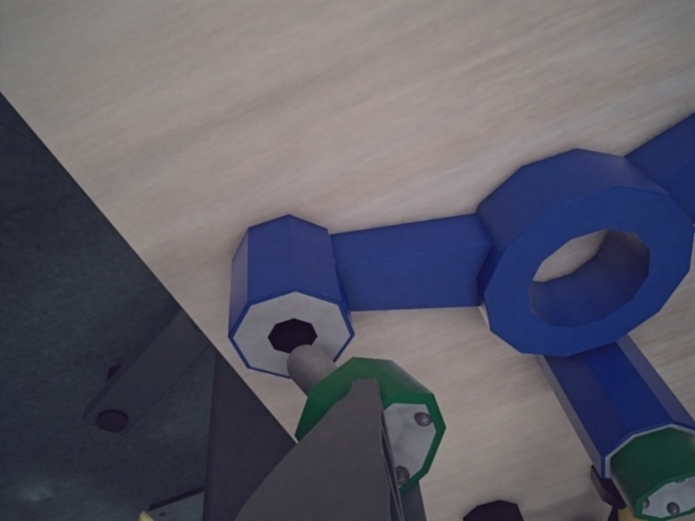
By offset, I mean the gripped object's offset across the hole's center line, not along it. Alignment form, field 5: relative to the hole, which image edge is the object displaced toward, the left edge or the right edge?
Right edge
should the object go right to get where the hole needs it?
no
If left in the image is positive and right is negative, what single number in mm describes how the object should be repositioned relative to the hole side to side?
+2.0 mm
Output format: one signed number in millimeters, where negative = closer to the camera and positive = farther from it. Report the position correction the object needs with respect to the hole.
1.1
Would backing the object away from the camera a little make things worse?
No
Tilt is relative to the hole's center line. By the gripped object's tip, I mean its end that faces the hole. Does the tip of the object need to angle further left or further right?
Further right
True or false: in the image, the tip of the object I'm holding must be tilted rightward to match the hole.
True
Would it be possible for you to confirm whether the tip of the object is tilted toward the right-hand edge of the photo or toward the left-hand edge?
It is tilted toward the left-hand edge.
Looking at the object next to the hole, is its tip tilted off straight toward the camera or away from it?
Its tip is tilted off away from the camera.
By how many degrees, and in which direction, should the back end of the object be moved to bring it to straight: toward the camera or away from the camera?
13°, away from the camera
